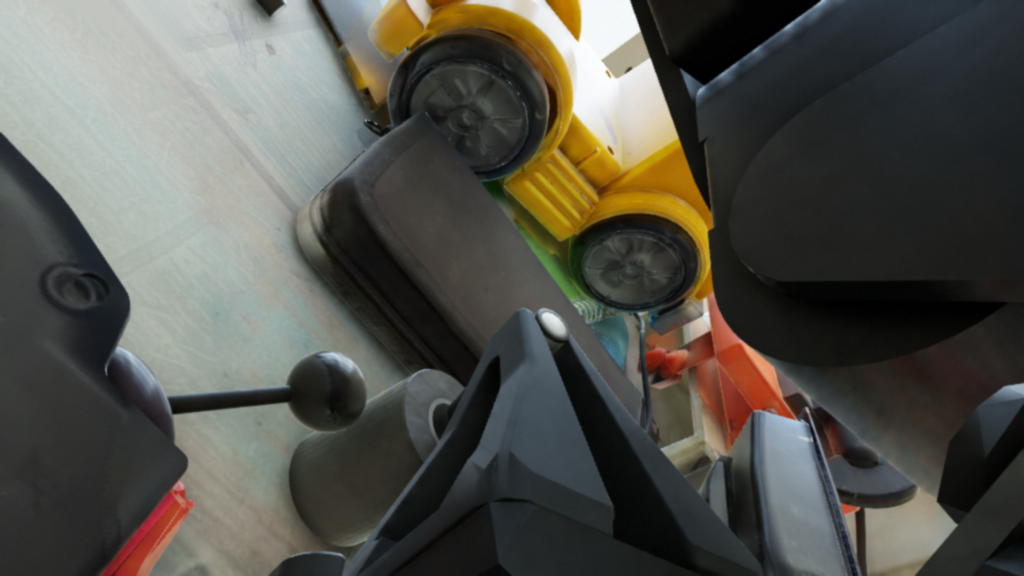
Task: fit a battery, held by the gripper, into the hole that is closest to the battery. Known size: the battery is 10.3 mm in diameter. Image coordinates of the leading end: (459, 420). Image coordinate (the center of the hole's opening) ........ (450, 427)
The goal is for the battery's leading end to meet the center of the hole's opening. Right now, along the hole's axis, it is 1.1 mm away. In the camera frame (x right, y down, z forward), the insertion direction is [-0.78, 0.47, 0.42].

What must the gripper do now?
Swing the battery's rear end 14 deg toward the bottom of the picture and 9 deg further from the camera, pivoting on its leading end. Move the battery 3.7 mm nearer to the camera. Then guide it straight in.
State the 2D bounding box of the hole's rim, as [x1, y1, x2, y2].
[432, 403, 468, 453]
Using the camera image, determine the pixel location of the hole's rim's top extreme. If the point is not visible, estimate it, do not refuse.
(439, 403)
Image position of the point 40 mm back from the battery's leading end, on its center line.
(544, 333)
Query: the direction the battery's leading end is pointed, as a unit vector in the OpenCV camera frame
[-0.57, 0.64, 0.51]
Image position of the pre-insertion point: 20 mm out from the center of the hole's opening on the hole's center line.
(506, 399)
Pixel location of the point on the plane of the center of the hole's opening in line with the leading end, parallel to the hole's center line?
(456, 422)
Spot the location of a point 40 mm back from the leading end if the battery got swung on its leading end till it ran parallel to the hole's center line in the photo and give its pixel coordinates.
(576, 360)
